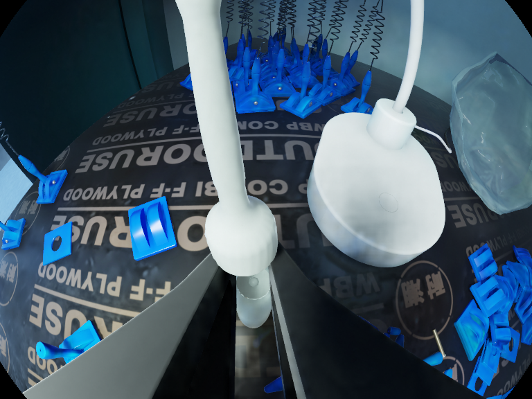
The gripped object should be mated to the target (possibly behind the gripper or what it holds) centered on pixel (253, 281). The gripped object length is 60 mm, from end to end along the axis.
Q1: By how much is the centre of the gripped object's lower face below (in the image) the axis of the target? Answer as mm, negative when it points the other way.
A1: -4
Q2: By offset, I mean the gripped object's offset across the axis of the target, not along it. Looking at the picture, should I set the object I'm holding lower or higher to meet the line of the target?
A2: lower
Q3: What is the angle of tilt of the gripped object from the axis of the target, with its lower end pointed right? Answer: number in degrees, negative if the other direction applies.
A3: 4
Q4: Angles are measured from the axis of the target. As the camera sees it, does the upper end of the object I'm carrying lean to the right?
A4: No
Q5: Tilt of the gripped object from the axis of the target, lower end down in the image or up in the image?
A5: down
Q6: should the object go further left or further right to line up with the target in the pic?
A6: further right
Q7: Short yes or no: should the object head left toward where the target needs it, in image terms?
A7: No
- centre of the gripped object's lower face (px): (244, 245)
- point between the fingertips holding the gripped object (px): (250, 250)
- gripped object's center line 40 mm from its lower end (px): (214, 106)
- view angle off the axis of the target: 13°
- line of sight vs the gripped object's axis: 28°
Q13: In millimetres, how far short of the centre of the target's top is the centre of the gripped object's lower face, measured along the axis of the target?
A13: Unclear when looking along the axis: roughly 19 to 30 mm. A look from the side would help.
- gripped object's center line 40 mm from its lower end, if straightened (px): (230, 117)
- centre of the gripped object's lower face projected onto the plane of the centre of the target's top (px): (247, 271)
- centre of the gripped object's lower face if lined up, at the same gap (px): (252, 259)
